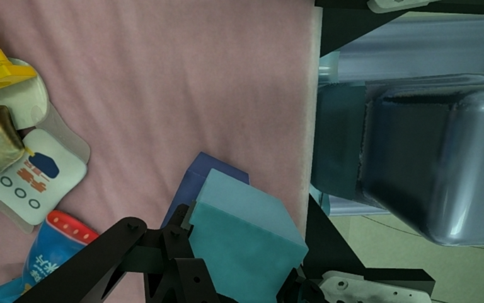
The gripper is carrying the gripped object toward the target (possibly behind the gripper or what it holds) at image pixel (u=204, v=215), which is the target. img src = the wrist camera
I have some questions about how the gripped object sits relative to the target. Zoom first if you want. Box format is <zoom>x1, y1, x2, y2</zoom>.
<zoom>120, 23, 400, 303</zoom>
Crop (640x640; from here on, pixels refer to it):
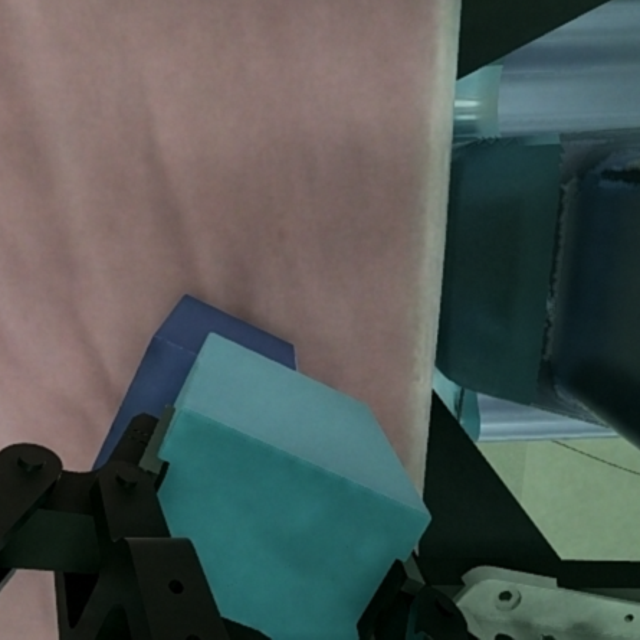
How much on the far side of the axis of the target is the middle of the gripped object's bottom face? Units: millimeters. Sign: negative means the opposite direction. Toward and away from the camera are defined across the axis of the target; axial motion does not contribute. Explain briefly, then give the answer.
Leading end at [252, 442], target at [193, 440]
Gap along the axis ≈ 6.3 mm
Pushed straight on, it lands at [253, 434]
Its miss has a component of 15.9 px nearer to the camera
Scale that way ≈ 2.12 px/mm
Offset = 15.9 / 2.12 = 7.5 mm
Answer: -7.5
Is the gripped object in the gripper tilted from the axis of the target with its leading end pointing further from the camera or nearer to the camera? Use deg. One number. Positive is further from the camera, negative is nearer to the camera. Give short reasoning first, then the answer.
If it were straight, the gripped object would be seen about 32° from end-on
It's seen about 28° from end-on
Its rear end leans 32 - 28 = 4° nearer to the camera, so its leading end points further from the camera
Answer: 4
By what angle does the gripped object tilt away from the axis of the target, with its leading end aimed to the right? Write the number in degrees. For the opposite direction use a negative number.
-1
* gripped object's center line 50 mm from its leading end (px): [251, 525]
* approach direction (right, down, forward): [-0.01, -0.25, 0.97]
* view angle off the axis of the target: 33 degrees
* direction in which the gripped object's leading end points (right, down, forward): [-0.05, -0.18, 0.98]
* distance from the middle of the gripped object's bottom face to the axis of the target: 25.2 mm
